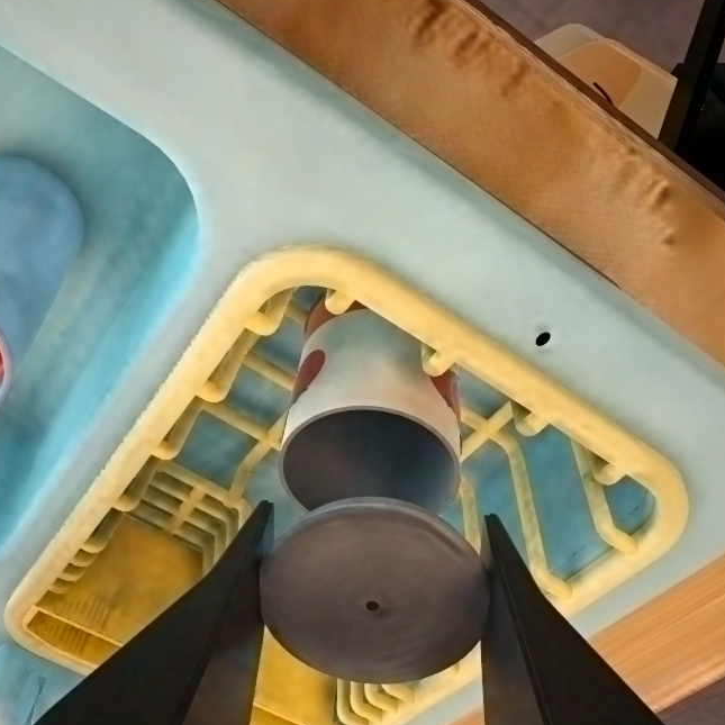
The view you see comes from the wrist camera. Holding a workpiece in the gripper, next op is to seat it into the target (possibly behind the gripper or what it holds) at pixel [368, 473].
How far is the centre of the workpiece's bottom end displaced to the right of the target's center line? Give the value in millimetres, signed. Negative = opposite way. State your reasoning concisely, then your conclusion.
Leading end at (374, 577), target at (368, 473)
Gap along the axis ≈ 35.4 mm
Pushed straight in, it lands at (382, 454)
Its miss has a component of 12.7 px right
Scale that way ≈ 4.17 px/mm
Offset = 12.7 / 4.17 = 3.0 mm
Answer: 3.0
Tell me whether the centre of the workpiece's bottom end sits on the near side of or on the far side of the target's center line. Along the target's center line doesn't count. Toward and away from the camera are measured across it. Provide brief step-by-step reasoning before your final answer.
Leading end at (374, 577), target at (368, 473)
Gap along the axis ≈ 35.4 mm
Pushed straight in, it lands at (382, 454)
Its miss has a component of 20.3 px to the near side
Scale that way ≈ 2.99 px/mm
Offset = 20.3 / 2.99 = 6.8 mm
Answer: Near side
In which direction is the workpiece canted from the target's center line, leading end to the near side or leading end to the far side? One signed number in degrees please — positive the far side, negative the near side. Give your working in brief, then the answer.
If it were straight, the workpiece would be seen about 53° from end-on
It's seen about 44° from end-on
Its tail end leans 53 - 44 = 9° to the near side, so its leading end points to the far side
Answer: 9
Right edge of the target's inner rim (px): (455, 480)
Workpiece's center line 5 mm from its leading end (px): (373, 595)
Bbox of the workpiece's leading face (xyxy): [274, 495, 477, 650]
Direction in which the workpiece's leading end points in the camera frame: [0.08, -0.46, 0.88]
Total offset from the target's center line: 7.5 mm
